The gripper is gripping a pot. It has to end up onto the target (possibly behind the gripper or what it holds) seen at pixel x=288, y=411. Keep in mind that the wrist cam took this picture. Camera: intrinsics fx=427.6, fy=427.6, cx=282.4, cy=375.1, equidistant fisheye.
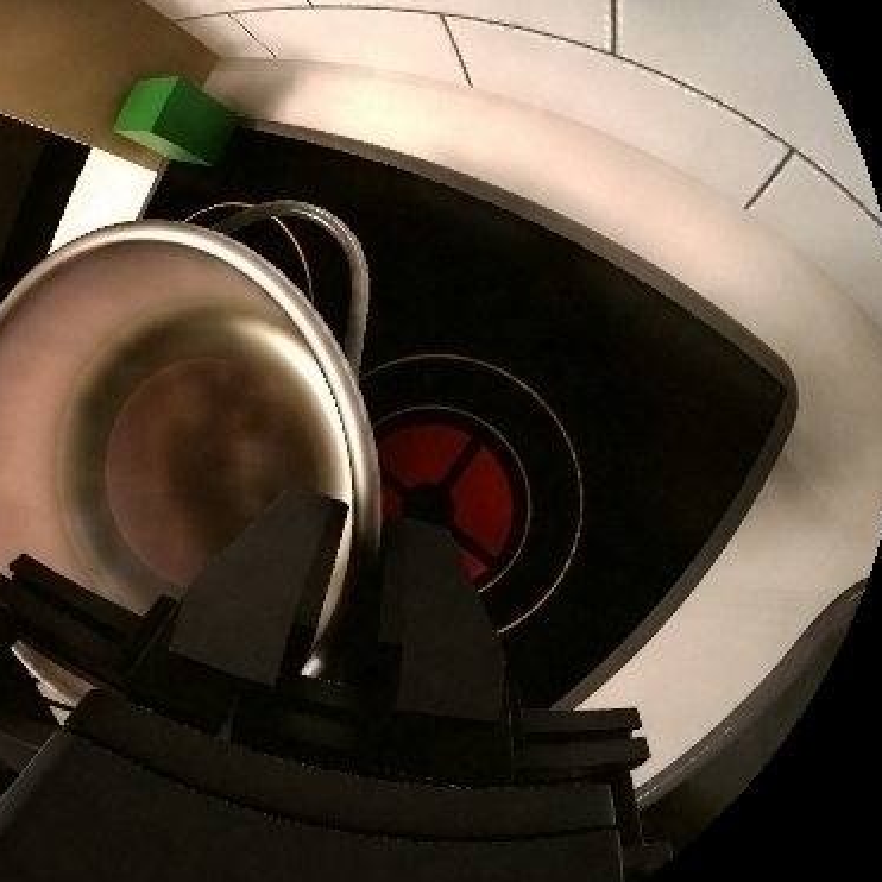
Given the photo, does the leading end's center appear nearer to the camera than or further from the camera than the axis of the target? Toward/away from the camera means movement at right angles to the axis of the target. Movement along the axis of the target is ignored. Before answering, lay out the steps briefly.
Leading end at (198, 477), target at (288, 411)
Gap along the axis ≈ 26.7 mm
Pushed straight on, it lands at (251, 468)
Its miss has a component of 43.7 px further from the camera
Scale that way ≈ 2.26 px/mm
Offset = 43.7 / 2.26 = 19.3 mm
So: Further
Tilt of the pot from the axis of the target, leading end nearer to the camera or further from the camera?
Further
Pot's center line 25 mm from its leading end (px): (153, 483)
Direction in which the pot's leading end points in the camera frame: [0.30, 0.15, 0.94]
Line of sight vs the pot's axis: 29°
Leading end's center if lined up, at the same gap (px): (237, 412)
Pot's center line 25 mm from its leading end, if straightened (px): (134, 487)
